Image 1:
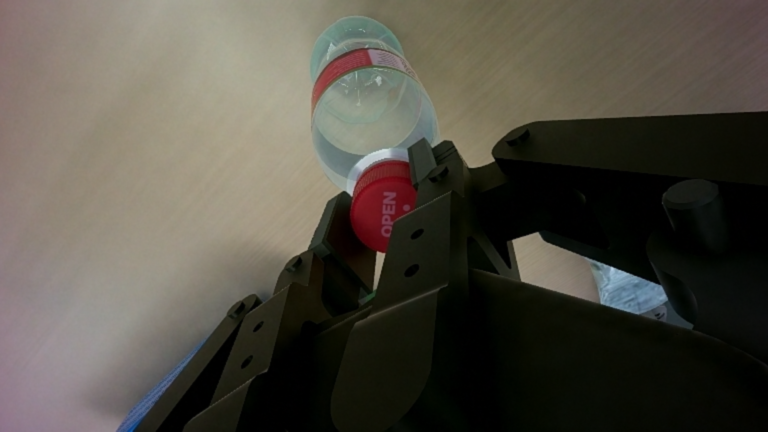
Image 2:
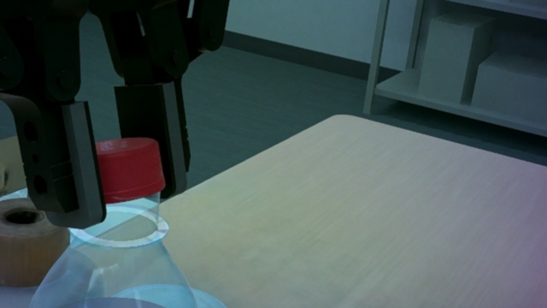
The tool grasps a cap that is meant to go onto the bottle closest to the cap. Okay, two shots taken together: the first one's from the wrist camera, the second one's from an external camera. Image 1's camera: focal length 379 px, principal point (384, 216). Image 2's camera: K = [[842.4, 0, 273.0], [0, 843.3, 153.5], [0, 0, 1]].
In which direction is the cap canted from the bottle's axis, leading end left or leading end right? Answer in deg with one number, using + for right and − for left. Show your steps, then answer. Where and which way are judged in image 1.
Leading end at (394, 199)
10 mm back along its center line: (394, 212)
If it were straight, that would be at (399, 217)
The difference has a component of 3.3 px left
At about 3.04 px/mm, that's 3.3 / 3.04 = 1.1 mm
Its tail end leans asin(1.1 / 10) = 6° that way, so its leading end points right
Answer: 6
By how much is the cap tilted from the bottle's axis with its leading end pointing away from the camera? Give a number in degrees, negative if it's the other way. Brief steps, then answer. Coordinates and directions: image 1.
Leading end at (394, 199)
10 mm back along its center line: (394, 212)
If it were straight, that would be at (399, 217)
The difference has a component of 5.6 px closer to the camera
At about 2.3 px/mm, that's 5.6 / 2.3 = 2.4 mm
Its tail end leans asin(2.4 / 10) = 14° that way, so its leading end points farther from the camera
Answer: 14
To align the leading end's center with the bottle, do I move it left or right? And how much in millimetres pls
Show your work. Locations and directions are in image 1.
Leading end at (394, 199), bottle at (389, 186)
Gap along the axis ≈ 10.1 mm
Pushed straight on, it lands at (389, 182)
Its miss has a component of 1.1 px right
Scale that way ≈ 2.68 px/mm
Offset = 1.1 / 2.68 = 0.4 mm
Answer: left, 0.4 mm
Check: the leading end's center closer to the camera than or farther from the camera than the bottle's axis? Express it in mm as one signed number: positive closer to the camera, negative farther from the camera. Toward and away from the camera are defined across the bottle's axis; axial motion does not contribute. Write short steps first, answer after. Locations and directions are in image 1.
Image 1: leading end at (394, 199), bottle at (389, 186)
Image 2: leading end at (119, 192), bottle at (119, 223)
Let g be the gap along the axis, d the offset away from image 1's camera, and s the offset to the right in image 1
s ≈ 0.4 mm
In image 1 it looks 4.7 mm out along the axis: 0.59 g + 0.8 d = 4.7
In image 2 it looks 9.8 mm out along the axis: 0.9 g - 0.41 d + 0.16 s = 9.8
Solving: g = 10.1 mm, d = -1.6 mm
Answer: 1.6
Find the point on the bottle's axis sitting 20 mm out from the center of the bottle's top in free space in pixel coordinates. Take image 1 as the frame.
(398, 220)
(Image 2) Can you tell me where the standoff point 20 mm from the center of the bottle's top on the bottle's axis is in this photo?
(121, 165)
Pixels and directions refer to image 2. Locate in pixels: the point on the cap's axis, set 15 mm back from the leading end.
(113, 146)
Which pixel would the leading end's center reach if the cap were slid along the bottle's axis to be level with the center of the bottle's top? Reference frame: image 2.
(118, 221)
